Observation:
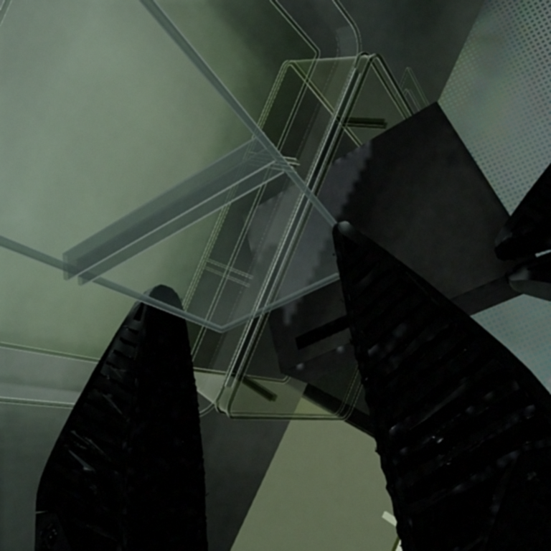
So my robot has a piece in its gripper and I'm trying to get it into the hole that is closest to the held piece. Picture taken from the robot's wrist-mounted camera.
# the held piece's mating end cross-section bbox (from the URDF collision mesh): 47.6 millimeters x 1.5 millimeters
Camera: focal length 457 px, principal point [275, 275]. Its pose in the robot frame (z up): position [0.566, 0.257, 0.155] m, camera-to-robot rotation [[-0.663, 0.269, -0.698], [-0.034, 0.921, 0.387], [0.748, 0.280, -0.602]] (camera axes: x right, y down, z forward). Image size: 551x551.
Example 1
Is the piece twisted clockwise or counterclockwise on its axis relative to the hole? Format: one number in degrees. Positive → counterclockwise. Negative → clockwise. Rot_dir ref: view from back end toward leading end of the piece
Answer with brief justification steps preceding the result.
Across its leading end, its midline runs from [221, 330] to [368, 262]
Matched to the hole, that would run from [221, 331] to [368, 262]
So it's rolled about 0°
So: 0
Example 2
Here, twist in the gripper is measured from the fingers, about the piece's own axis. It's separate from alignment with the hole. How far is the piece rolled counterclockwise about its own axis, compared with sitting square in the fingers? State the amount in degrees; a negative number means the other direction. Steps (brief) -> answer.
Across its leading end, its midline runs from [221, 330] to [368, 262]
Square in the fingers, that would run from [219, 319] to [372, 274]
So it's rolled about 9° counterclockwise
So: 9
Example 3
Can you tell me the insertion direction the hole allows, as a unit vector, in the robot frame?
[-0.79, 0.62, 0.00]
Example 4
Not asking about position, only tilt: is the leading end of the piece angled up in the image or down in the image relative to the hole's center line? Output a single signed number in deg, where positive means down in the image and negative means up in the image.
-3
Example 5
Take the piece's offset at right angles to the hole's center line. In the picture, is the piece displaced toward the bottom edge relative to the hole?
Yes
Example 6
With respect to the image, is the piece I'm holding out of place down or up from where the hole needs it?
down
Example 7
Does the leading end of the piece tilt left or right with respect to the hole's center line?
Left
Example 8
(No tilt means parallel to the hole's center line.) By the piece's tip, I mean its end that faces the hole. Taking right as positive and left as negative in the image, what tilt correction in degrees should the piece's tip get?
3°
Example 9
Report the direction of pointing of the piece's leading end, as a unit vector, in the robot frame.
[-0.80, 0.60, -0.07]
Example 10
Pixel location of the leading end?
[290, 298]
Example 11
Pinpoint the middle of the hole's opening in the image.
[354, 317]
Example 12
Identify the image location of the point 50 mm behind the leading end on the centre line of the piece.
[178, 225]
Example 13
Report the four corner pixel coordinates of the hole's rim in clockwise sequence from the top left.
[294, 337], [416, 282], [421, 295], [298, 350]
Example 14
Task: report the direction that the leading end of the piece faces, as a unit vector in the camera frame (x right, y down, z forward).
[0.45, 0.32, 0.83]
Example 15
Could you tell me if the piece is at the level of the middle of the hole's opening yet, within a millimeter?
No
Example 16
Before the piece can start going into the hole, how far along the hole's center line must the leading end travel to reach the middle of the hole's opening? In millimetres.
50.7 mm
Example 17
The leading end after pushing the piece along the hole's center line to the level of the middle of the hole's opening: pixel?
[356, 342]
